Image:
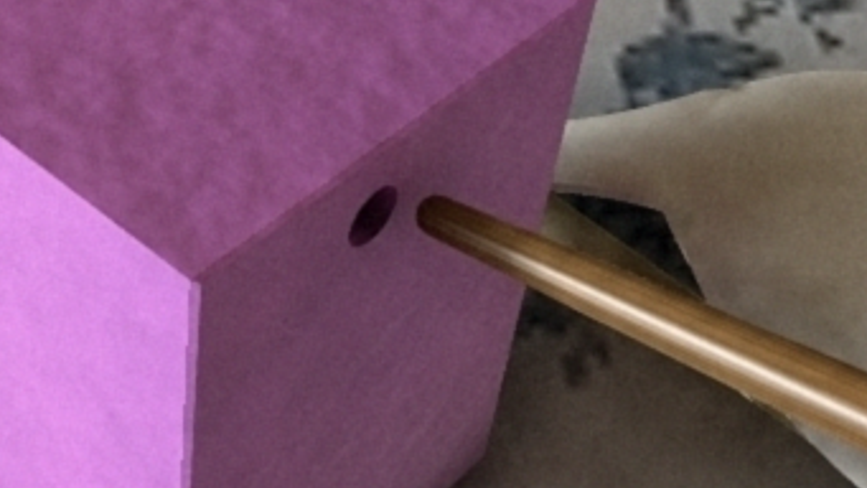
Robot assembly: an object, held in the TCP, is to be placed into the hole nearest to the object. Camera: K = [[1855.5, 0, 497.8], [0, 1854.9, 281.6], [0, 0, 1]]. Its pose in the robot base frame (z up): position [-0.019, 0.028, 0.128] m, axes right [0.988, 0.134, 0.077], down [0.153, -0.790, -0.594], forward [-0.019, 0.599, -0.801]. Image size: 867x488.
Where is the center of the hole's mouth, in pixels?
(373, 216)

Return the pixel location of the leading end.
(425, 210)

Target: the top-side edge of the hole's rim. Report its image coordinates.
(394, 186)

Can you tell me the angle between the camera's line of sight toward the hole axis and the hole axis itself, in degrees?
66.4

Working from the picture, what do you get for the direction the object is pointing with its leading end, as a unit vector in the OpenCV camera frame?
[-0.76, -0.36, 0.55]

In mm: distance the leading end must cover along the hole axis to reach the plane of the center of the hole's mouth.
1 mm

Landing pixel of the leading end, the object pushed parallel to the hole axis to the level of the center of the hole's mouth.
(410, 199)

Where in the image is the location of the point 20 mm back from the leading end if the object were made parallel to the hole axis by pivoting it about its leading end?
(648, 367)

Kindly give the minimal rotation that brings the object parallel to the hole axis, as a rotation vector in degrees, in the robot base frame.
[9, 14, 0]

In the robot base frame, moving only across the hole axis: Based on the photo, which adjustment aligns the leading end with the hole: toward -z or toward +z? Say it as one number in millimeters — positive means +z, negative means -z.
2

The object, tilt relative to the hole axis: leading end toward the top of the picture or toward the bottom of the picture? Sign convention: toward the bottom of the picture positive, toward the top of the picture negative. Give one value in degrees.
8.4

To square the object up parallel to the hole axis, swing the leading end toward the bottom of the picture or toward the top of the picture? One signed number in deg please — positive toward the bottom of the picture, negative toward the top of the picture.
-8.4

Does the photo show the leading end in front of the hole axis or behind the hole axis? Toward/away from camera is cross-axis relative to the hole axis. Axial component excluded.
Behind

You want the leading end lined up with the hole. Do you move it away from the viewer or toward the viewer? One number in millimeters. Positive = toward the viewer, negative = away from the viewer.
4

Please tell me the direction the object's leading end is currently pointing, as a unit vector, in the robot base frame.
[-0.81, 0.51, -0.29]

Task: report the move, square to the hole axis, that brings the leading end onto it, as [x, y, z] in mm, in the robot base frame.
[-2.1, -3.4, 1.8]

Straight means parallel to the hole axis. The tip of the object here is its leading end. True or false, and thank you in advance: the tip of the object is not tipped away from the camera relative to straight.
False

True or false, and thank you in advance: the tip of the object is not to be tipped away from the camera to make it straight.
True

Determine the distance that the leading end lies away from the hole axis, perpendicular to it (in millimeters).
4
